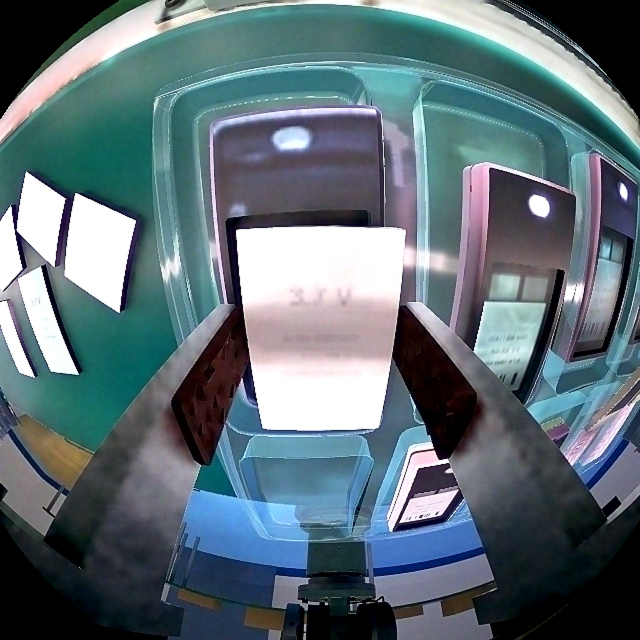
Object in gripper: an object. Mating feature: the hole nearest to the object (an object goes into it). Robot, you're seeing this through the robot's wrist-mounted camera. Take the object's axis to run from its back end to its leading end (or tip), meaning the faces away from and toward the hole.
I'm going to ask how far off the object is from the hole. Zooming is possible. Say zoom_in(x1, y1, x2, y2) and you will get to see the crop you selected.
zoom_in(160, 140, 500, 480)
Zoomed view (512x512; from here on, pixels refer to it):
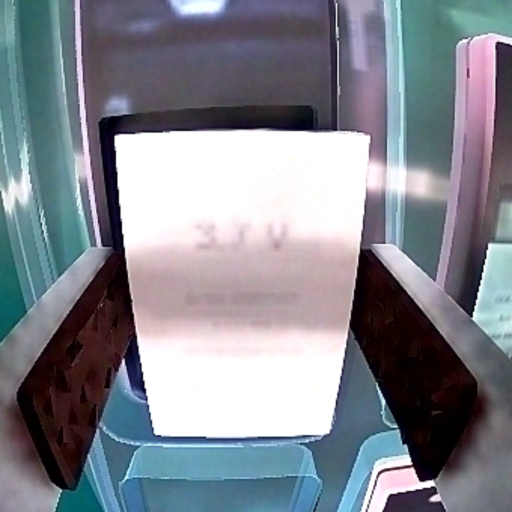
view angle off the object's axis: 29 degrees

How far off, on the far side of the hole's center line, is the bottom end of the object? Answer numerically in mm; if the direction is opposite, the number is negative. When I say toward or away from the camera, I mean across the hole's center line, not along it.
2.1
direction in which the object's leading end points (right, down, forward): [-0.01, -0.41, 0.91]

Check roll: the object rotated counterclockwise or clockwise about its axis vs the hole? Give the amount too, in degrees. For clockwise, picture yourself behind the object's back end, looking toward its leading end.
2 degrees clockwise

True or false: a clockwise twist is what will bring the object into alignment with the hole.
False
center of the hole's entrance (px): (213, 272)

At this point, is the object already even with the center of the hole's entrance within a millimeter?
no

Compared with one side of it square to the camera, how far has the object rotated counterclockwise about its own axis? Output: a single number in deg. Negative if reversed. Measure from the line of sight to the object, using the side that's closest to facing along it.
-1
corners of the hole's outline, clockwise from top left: (96, 116), (319, 103), (308, 394), (140, 394)
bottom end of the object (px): (242, 304)
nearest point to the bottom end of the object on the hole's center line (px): (209, 290)
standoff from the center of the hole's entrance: 8.7 mm

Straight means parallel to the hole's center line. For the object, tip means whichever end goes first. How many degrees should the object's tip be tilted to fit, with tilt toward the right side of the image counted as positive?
2°

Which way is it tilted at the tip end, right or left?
left
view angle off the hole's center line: 24 degrees
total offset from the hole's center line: 7.0 mm
